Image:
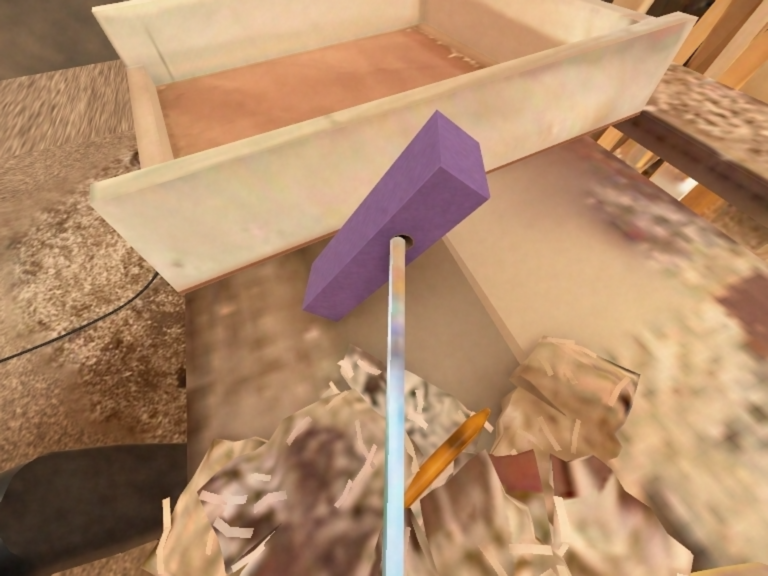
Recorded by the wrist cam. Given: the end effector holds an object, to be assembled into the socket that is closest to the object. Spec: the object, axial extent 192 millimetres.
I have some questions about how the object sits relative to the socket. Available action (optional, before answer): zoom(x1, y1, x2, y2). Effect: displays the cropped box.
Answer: zoom(340, 210, 440, 310)
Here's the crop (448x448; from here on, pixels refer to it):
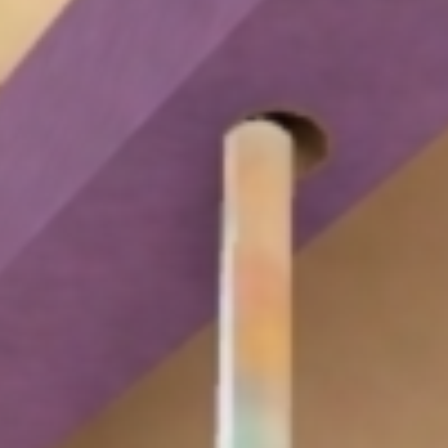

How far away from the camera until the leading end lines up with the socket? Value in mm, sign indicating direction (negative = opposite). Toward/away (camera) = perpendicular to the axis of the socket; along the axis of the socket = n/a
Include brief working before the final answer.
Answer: Leading end at (258,129), socket at (277,145)
Gap along the axis ≈ 0.6 mm
Pushed straight in, it lands at (258,124)
Its miss has a component of 20.2 px towards the camera
Scale that way ≈ 7.23 px/mm
Offset = 20.2 / 7.23 = 2.8 mm
=> 2.8

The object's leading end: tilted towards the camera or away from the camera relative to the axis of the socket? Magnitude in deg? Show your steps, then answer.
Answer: Leading end at (258,129)
30 mm back along its center line: (254,415)
If it were straight, that would be at (248,395)
The difference has a component of 21.8 px away from the camera
At about 6.4 px/mm, that's 21.8 / 6.4 = 3.4 mm
Its rear end leans asin(3.4 / 30) = 7° that way, so its leading end points towards the camera
=> 7° towards

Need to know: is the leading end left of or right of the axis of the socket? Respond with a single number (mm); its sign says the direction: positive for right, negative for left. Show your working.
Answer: Leading end at (258,129), socket at (277,145)
Gap along the axis ≈ 0.6 mm
Pushed straight in, it lands at (258,124)
Its miss has a component of 19.7 px left
Scale that way ≈ 10.46 px/mm
Offset = 19.7 / 10.46 = 1.9 mm
=> -1.9

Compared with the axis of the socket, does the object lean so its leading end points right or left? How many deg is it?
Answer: 1° left

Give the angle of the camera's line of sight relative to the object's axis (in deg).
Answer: 53

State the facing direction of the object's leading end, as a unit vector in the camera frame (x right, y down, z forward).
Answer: [0.03, -0.88, 0.47]

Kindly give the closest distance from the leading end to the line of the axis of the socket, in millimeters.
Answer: 3.4

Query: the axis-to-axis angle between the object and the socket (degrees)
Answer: 7
